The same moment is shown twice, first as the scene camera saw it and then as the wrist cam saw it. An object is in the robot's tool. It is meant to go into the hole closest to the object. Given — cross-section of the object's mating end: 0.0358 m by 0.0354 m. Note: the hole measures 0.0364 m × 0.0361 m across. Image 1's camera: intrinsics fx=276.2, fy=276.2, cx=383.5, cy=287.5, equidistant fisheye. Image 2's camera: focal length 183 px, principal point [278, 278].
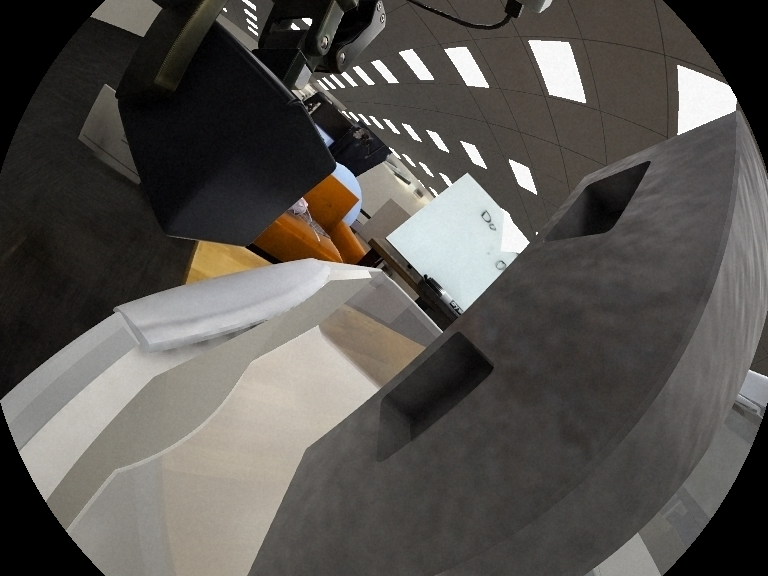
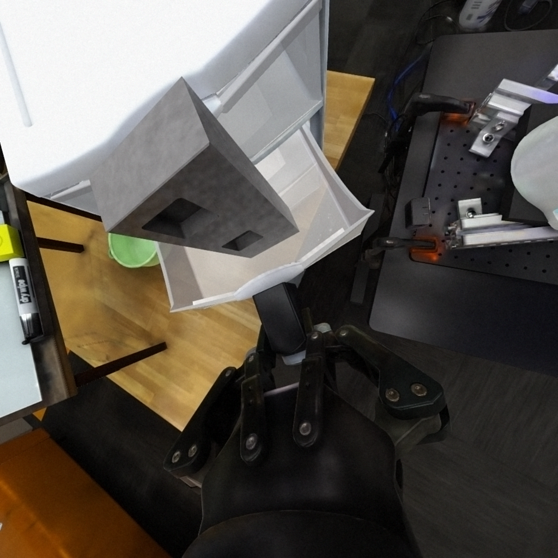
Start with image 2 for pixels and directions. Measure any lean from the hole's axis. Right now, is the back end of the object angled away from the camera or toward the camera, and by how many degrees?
Toward the camera, 5 degrees
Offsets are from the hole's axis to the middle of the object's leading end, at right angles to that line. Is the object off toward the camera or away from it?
toward
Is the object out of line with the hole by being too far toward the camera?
Yes
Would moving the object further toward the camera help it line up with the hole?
No
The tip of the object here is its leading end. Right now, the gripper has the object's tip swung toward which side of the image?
Right
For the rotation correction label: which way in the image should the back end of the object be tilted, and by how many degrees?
Right, 3°
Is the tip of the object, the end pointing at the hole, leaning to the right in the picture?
Yes
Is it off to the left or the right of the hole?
right
